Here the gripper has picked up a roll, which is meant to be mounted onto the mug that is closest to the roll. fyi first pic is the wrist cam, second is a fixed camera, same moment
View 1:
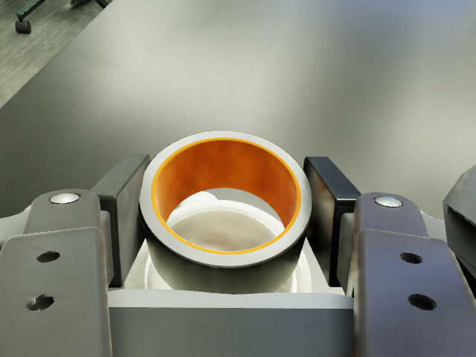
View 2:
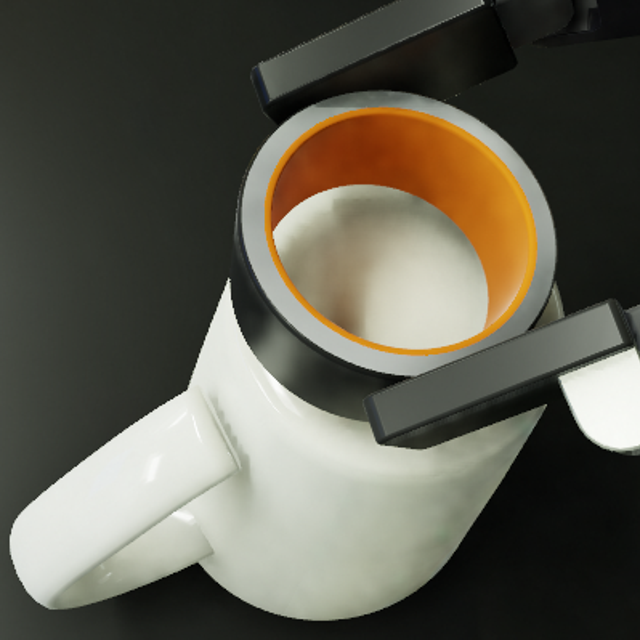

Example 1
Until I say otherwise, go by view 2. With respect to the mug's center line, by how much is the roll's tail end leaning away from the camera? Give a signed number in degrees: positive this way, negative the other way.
0
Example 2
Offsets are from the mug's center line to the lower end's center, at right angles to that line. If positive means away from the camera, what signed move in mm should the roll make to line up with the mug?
+4 mm
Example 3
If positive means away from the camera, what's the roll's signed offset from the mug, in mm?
-4 mm
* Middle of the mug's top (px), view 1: [220, 270]
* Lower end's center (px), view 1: [225, 235]
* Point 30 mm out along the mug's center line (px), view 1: [224, 215]
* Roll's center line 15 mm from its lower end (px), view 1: [228, 206]
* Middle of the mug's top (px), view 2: [408, 305]
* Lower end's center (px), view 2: [377, 286]
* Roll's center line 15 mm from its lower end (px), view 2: [395, 244]
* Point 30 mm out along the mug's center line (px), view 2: [450, 224]
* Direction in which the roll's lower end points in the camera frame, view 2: [-0.30, 0.39, 0.87]
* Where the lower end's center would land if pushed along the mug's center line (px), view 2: [367, 309]
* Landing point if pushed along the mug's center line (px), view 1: [223, 250]
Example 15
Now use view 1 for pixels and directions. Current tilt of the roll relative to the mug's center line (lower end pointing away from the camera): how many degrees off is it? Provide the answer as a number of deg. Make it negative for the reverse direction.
0
